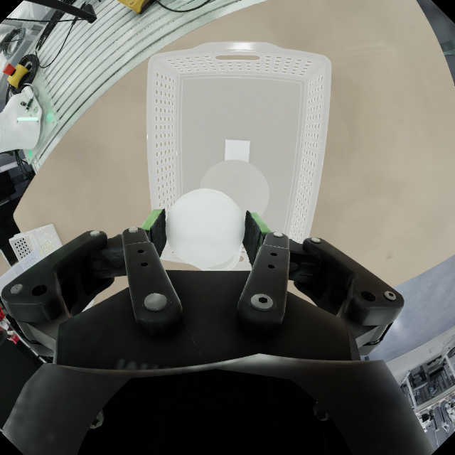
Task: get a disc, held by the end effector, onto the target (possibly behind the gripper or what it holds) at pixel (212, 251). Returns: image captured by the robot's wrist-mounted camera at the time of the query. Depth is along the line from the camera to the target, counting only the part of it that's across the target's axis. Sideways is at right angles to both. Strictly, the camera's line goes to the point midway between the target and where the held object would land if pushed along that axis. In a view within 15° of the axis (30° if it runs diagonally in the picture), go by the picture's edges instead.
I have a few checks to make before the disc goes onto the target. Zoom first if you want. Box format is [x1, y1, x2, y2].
[90, 90, 320, 320]
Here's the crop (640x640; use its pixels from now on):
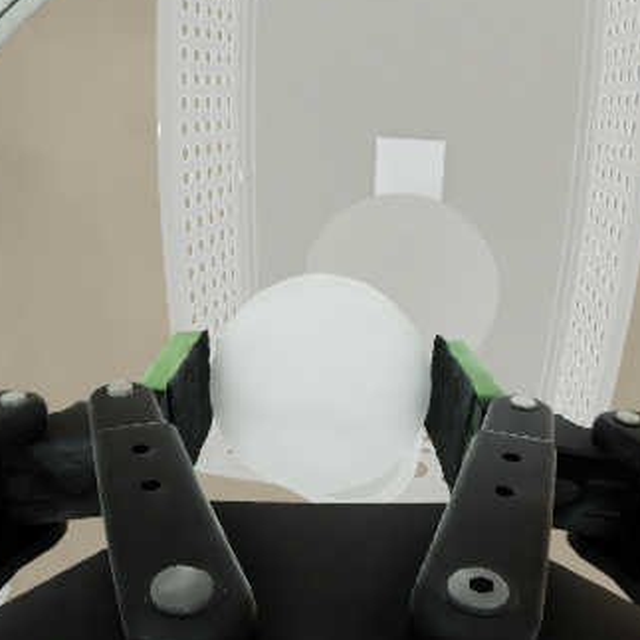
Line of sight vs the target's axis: 35 degrees
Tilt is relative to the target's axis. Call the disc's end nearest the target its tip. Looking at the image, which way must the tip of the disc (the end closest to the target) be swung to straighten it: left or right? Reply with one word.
right
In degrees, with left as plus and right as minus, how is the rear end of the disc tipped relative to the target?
-9°
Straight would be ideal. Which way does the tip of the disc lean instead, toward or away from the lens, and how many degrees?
Away from the lens, 16°
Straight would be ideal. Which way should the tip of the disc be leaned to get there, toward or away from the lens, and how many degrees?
Toward the lens, 16°
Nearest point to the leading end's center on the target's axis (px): [333, 469]
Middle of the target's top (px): [340, 450]
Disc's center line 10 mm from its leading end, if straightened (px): [310, 396]
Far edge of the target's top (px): [314, 505]
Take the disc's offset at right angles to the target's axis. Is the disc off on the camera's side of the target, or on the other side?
the camera's side
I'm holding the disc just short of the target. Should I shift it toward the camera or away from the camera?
I should shift it away from the camera.
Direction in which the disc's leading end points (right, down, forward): [-0.11, -0.26, 0.96]
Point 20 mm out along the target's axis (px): [325, 491]
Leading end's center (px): [319, 378]
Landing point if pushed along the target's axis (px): [328, 362]
